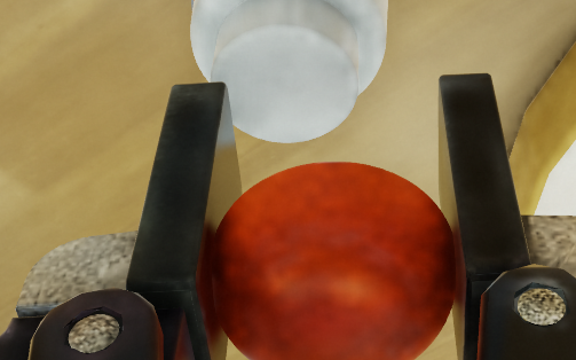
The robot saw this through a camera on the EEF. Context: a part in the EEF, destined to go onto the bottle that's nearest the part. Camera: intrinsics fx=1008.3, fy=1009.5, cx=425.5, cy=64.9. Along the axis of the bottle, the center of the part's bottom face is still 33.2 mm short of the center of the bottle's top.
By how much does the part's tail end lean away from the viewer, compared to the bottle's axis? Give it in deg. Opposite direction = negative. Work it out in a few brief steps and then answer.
If it were straight, the part would be seen about 47° from end-on
It's seen about 41° from end-on
Its tail end leans 47 - 41 = 6° toward the viewer, so its leading end points away from the viewer
Final answer: -6

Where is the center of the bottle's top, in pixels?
(284, 88)

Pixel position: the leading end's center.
(335, 257)

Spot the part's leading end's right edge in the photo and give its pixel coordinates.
(454, 262)

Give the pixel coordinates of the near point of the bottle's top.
(286, 26)

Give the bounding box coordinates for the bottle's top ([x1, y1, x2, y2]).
[209, 27, 358, 145]

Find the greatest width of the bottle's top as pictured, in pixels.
149

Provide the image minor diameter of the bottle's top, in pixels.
116

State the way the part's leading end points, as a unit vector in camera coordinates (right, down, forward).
[-0.07, -0.50, 0.86]

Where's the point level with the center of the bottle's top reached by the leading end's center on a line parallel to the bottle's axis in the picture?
(338, 92)

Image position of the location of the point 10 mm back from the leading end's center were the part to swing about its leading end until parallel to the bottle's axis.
(333, 322)

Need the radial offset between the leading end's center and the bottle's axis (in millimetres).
8.0
